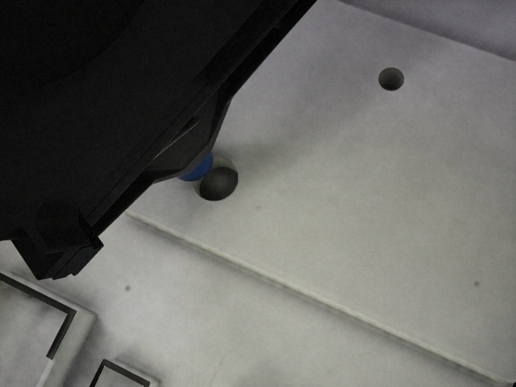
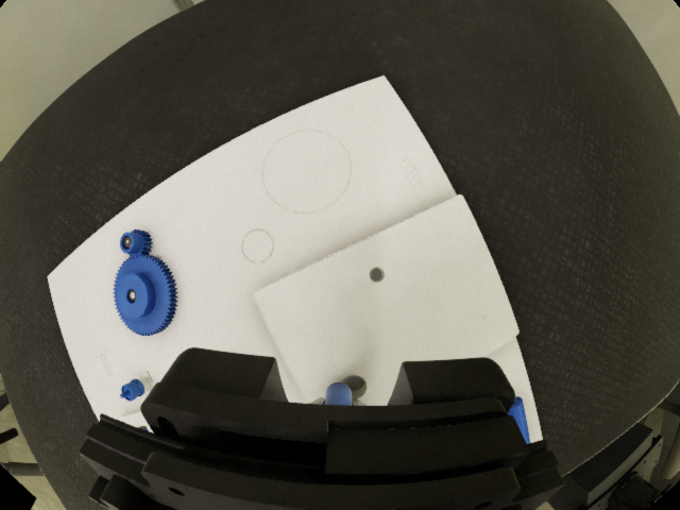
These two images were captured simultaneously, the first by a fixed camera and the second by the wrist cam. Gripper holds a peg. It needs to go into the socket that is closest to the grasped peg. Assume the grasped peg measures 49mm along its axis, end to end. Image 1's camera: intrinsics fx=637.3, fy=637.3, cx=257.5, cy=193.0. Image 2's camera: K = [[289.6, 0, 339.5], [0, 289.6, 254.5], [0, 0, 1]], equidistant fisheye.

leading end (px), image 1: x=191, y=160
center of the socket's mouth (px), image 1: x=214, y=177
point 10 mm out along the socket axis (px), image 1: x=209, y=169
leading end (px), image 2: x=338, y=393
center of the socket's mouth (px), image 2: x=353, y=387
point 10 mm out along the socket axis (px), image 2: x=353, y=393
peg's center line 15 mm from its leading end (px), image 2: x=338, y=403
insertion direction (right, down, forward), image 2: [0.02, 0.06, 1.00]
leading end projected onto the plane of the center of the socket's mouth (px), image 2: x=338, y=390
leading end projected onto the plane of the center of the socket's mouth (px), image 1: x=193, y=163
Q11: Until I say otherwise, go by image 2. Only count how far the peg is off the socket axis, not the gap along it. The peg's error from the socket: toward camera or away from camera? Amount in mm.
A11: Away from camera, 2.5 mm.
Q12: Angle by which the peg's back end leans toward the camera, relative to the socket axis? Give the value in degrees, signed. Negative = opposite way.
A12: 1
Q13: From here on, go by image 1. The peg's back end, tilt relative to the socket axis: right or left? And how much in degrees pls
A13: right, 1 degree
